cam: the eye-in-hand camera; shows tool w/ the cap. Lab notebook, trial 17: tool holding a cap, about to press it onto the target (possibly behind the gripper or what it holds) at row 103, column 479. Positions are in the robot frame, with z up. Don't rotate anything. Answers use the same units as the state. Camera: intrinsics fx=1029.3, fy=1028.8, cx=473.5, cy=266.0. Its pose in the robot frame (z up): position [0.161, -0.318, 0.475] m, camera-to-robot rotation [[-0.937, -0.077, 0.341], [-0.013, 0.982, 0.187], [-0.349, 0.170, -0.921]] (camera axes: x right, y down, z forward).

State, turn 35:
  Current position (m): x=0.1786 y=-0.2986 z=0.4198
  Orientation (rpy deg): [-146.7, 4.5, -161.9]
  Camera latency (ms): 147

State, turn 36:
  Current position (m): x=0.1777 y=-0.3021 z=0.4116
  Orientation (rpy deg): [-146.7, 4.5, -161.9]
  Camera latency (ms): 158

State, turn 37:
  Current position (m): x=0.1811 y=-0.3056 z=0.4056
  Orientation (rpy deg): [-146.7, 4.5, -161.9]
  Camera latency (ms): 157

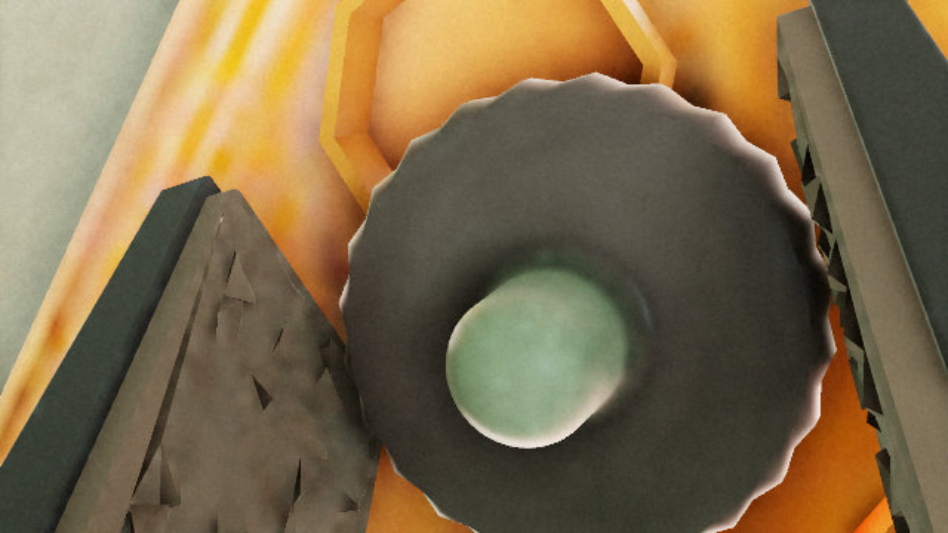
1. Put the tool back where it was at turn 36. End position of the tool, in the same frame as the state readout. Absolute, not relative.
x=0.1777 y=-0.3021 z=0.4116
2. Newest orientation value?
[-146.7, 4.5, -161.9]
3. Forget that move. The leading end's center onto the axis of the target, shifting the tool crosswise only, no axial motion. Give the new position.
x=0.1919 y=-0.3212 z=0.4056
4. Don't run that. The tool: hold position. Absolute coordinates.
x=0.1811 y=-0.3056 z=0.4056
